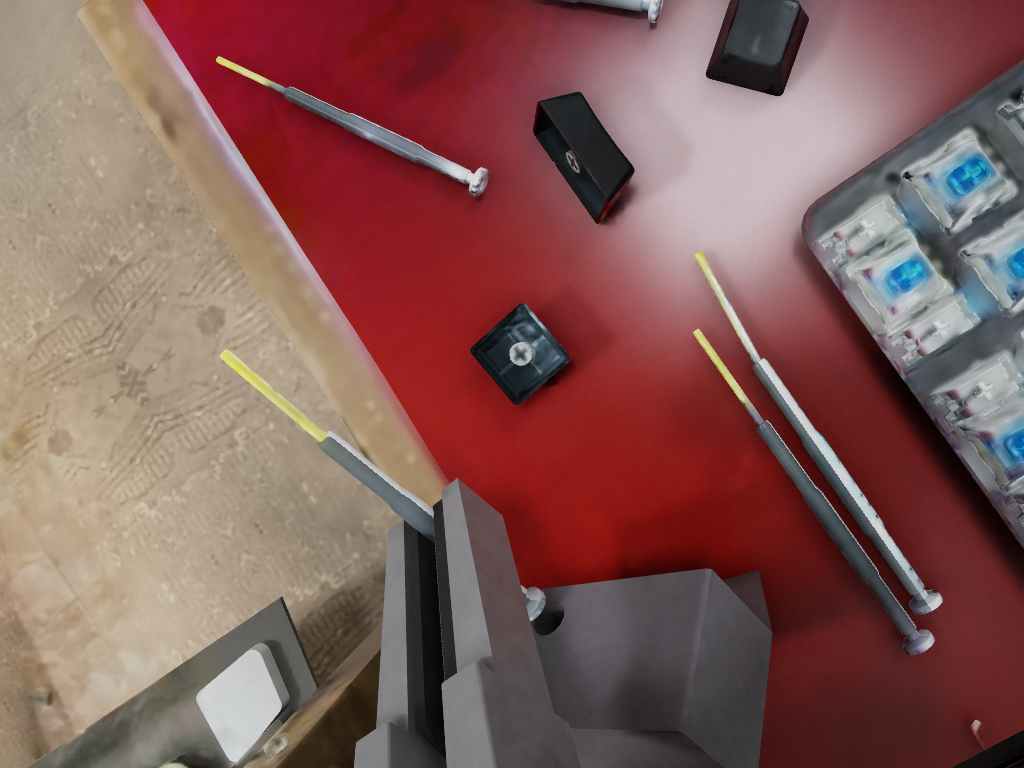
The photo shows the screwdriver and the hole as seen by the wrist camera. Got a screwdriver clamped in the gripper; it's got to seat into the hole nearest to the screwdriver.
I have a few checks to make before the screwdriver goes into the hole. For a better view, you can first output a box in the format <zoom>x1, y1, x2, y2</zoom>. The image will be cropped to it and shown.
<zoom>480, 560, 580, 660</zoom>
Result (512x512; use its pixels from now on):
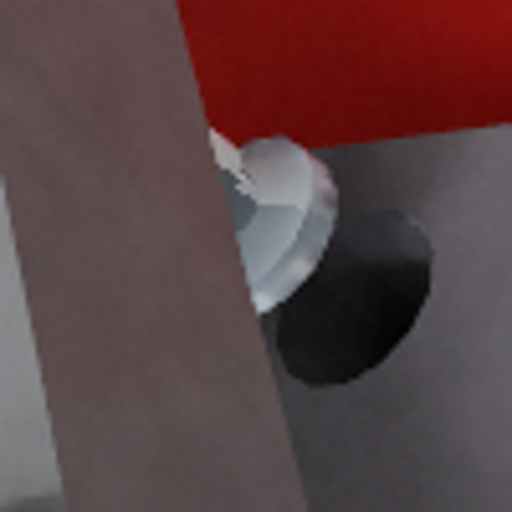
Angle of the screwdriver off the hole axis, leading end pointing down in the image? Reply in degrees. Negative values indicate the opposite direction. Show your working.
Leading end at (273, 241)
10 mm back along its center line: (113, 111)
If it were straight, that would be at (116, 107)
The difference has a component of 4.9 px down in the image
At about 26.14 px/mm, that's 4.9 / 26.14 = 0.2 mm
Its tail end leans asin(0.2 / 10) = 1° that way, so its leading end points up in the image
Answer: -1
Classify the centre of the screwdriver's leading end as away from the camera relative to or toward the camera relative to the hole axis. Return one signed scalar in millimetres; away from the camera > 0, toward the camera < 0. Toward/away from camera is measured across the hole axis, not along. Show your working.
Leading end at (273, 241), hole at (354, 297)
Gap along the axis ≈ 2.7 mm
Pushed straight in, it lands at (315, 277)
Its miss has a component of 42.8 px away from the camera
Scale that way ≈ 16.02 px/mm
Offset = 42.8 / 16.02 = 2.7 mm
Answer: 2.7
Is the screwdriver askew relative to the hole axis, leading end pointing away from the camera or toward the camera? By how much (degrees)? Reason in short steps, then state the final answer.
If it were straight, the screwdriver would be seen about 52° from end-on
It's seen about 52° from end-on
Its tail end leans 52 - 52 = 0°
Answer: 0°
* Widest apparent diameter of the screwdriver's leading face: 181 px
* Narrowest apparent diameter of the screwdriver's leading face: 109 px
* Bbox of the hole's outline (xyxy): [277, 210, 431, 386]
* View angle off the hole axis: 51°
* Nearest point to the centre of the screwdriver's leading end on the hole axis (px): (312, 261)
